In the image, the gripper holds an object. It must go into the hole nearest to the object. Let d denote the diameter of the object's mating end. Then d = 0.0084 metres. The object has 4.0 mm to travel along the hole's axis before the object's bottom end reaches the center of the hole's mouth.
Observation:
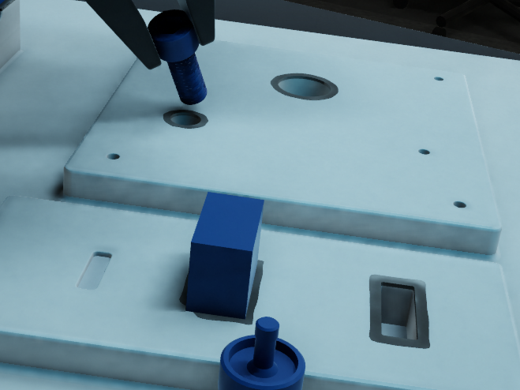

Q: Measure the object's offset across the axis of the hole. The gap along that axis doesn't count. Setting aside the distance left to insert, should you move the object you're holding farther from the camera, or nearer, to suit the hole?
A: Nearer
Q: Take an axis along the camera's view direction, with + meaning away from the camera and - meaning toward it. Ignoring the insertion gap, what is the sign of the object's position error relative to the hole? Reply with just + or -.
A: +
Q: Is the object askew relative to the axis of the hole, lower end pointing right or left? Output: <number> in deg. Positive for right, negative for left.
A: 16
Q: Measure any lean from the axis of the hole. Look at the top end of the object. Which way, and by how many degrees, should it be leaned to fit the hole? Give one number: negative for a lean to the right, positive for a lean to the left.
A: -16°
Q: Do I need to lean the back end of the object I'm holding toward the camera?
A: No.
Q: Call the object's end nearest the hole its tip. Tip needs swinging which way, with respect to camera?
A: Toward the camera.
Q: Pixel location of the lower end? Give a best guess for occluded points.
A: [193, 95]
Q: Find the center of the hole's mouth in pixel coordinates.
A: [185, 118]
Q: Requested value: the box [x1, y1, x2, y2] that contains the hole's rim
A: [170, 112, 201, 125]
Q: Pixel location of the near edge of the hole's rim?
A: [185, 125]
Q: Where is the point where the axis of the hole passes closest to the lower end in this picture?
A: [186, 106]
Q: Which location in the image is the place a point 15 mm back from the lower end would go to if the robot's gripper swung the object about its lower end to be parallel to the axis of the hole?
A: [197, 47]
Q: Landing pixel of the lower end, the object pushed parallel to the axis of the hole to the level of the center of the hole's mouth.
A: [193, 107]
